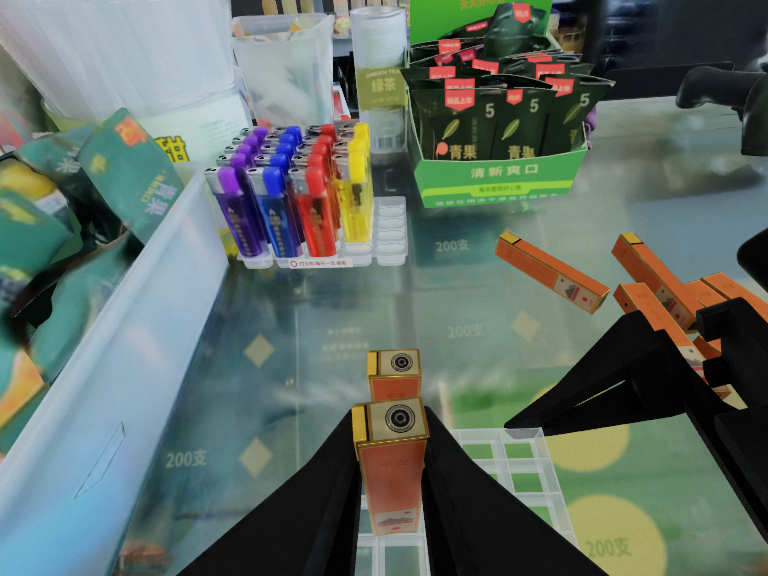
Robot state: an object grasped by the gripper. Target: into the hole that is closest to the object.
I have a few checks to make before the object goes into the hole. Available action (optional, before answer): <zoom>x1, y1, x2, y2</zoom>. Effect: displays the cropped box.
<zoom>330, 446, 460, 576</zoom>
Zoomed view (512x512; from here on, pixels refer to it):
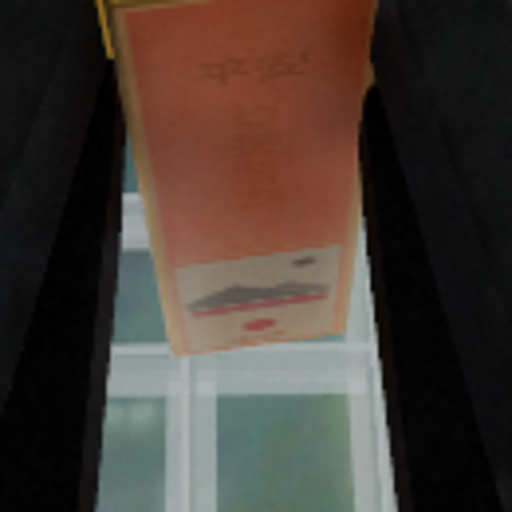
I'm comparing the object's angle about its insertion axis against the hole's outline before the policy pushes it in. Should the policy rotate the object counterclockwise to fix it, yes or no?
No.
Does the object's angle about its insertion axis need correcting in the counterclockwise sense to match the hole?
No.
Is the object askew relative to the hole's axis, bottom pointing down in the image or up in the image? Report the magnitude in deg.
1.2° down
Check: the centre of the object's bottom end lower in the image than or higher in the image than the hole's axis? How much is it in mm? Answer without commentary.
2.8 mm lower
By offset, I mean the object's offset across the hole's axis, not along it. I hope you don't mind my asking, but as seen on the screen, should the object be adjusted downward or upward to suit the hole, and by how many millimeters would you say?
Upward, 2.8 mm
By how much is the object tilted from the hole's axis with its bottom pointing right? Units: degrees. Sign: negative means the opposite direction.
-0.8
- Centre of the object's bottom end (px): (252, 281)
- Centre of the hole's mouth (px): (277, 268)
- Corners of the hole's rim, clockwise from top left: (189, 200), (361, 198), (371, 341), (188, 343)
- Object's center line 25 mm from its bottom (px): (249, 198)
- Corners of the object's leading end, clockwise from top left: (160, 231), (329, 207), (349, 334), (170, 360)
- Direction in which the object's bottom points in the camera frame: [0.03, 0.72, 0.69]
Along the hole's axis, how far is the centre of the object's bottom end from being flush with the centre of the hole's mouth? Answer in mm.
Unclear when looking along the axis: probably 0 to 13 mm. A look from the side would help.
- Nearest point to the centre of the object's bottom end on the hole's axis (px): (277, 249)
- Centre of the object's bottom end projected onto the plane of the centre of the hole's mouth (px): (254, 299)
